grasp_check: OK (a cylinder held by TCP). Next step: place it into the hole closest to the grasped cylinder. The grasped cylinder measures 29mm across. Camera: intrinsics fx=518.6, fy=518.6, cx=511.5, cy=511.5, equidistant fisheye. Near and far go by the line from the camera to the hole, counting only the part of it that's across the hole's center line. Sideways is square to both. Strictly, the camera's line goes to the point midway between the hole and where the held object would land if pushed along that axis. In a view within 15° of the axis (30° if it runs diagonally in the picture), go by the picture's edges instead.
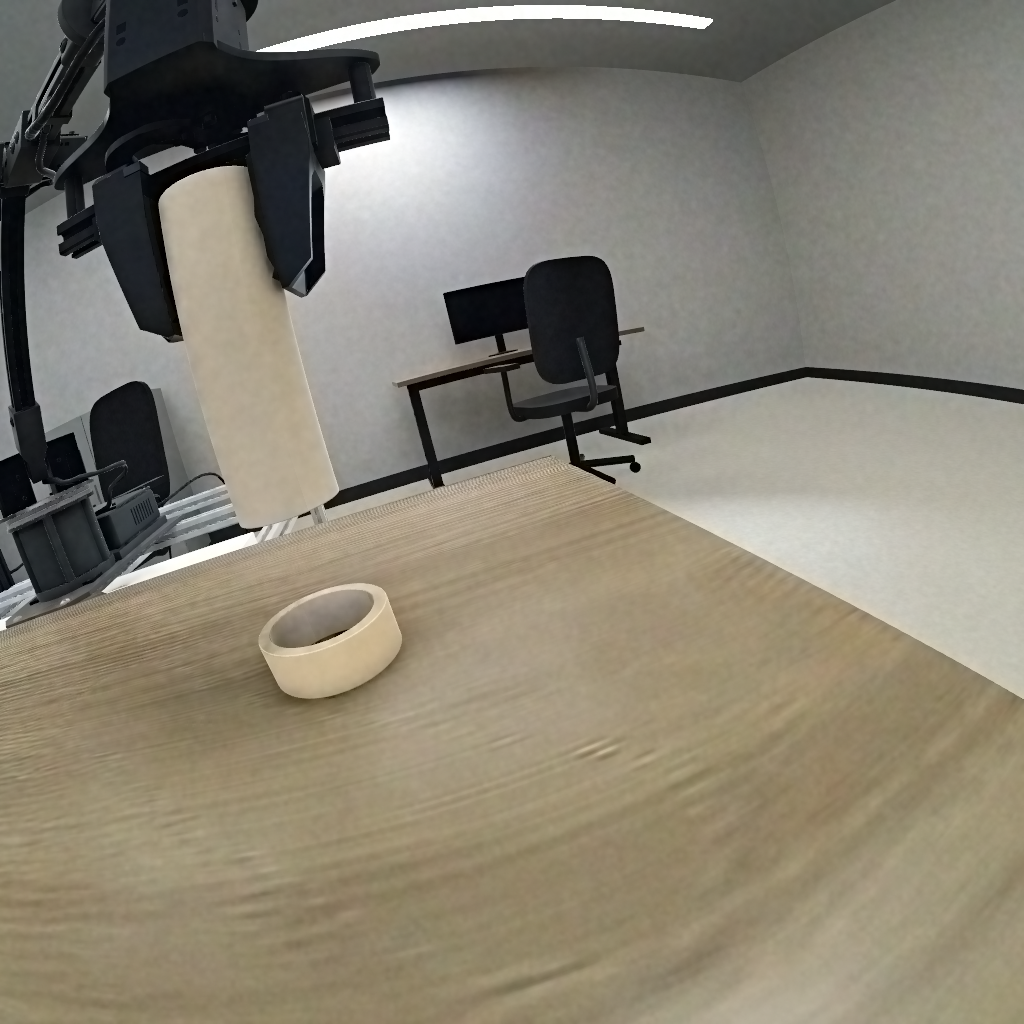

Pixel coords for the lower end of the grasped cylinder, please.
(289, 507)
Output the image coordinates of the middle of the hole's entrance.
(320, 615)
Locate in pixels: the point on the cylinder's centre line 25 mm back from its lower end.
(261, 418)
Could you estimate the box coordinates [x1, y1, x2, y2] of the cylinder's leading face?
[240, 487, 339, 529]
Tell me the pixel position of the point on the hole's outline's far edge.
(313, 597)
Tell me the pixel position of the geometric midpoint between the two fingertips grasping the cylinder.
(238, 313)
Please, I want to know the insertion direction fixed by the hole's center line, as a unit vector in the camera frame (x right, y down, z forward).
[0.22, 0.92, 0.31]
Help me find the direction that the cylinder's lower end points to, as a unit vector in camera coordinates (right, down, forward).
[0.22, 0.92, 0.33]
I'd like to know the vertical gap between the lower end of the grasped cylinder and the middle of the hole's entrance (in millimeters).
33.1 mm
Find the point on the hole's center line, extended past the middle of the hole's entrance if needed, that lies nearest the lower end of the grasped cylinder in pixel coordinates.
(280, 509)
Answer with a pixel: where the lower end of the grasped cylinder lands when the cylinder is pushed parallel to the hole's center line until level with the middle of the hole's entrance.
(329, 613)
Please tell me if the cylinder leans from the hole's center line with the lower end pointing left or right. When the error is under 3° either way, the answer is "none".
none
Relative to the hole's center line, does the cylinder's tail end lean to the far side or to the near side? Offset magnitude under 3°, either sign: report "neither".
neither
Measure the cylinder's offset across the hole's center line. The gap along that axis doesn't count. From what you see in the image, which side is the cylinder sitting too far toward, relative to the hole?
The right
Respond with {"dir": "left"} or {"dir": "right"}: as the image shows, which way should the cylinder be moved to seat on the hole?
{"dir": "left"}
